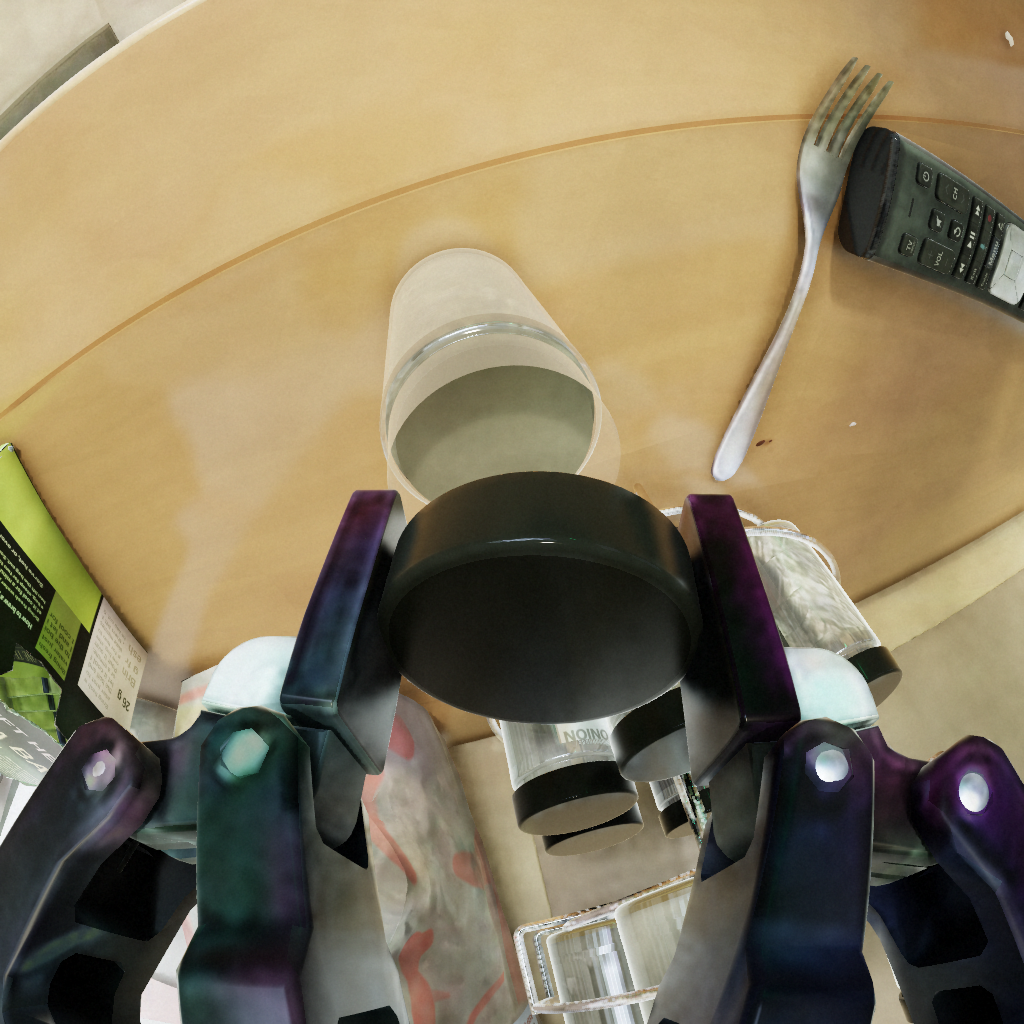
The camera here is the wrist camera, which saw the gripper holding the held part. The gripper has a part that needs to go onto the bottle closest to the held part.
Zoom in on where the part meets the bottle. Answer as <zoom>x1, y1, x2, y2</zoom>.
<zoom>170, 210, 770, 810</zoom>
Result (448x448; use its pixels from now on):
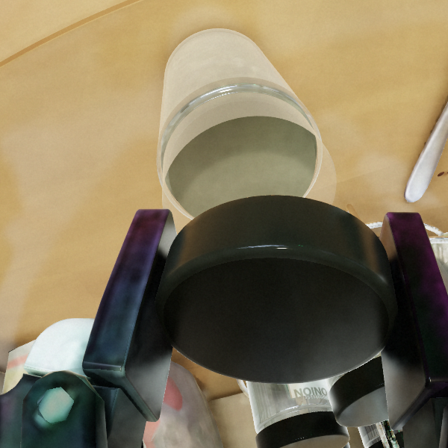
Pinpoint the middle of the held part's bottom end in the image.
(277, 282)
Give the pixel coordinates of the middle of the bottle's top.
(243, 170)
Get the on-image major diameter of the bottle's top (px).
148
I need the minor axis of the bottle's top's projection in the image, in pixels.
125
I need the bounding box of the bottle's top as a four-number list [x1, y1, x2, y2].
[169, 101, 315, 228]
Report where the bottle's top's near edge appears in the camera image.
(223, 103)
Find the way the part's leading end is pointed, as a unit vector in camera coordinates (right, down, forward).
[0.07, -0.67, 0.74]
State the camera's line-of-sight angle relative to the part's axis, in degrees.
50.5
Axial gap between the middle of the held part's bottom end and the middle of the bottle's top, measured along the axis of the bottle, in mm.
30 mm
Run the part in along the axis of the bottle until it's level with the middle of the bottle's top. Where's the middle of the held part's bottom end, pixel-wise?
(252, 197)
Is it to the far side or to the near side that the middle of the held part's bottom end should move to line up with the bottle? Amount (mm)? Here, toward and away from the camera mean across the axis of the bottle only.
9 mm to the near side
